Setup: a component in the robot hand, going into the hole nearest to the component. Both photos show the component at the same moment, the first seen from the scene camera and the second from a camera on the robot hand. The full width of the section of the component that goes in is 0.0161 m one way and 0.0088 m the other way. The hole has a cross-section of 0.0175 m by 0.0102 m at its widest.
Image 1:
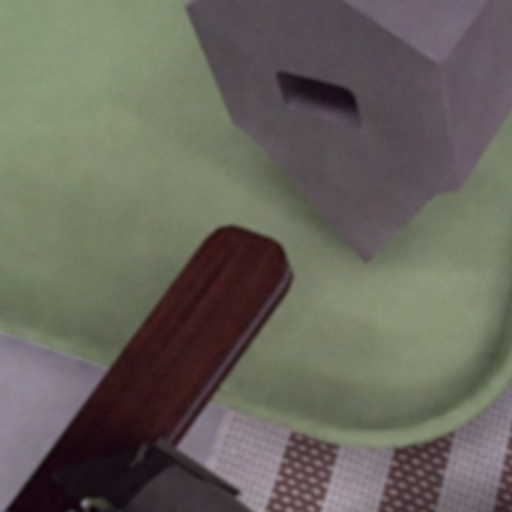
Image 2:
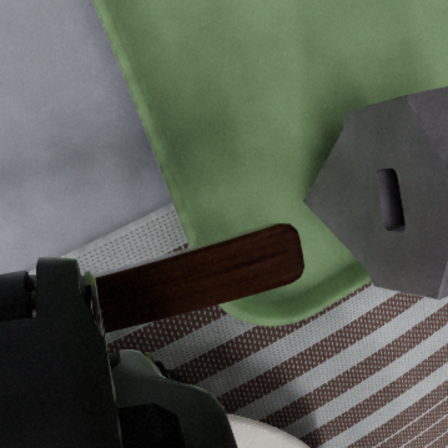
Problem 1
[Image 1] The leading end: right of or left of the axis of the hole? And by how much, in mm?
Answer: right, 7.6 mm

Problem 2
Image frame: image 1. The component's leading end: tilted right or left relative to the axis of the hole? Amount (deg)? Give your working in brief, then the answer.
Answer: Leading end at [261, 243]
30 mm back along its center line: [159, 386]
If it were straight, that would be at [156, 384]
The difference has a component of 3.8 px right
At about 6.37 px/mm, that's 3.8 / 6.37 = 0.6 mm
Its tail end leans asin(0.6 / 30) = 1° that way, so its leading end points left
So: left, 1 degree
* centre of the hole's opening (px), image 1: [318, 99]
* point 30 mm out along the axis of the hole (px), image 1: [225, 217]
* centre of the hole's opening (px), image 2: [390, 200]
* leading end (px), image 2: [296, 248]
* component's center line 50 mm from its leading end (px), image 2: [114, 299]
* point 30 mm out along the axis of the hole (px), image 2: [299, 226]
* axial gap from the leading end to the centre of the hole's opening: 29.6 mm
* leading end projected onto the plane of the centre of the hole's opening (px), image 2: [384, 221]
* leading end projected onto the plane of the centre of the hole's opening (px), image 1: [350, 125]
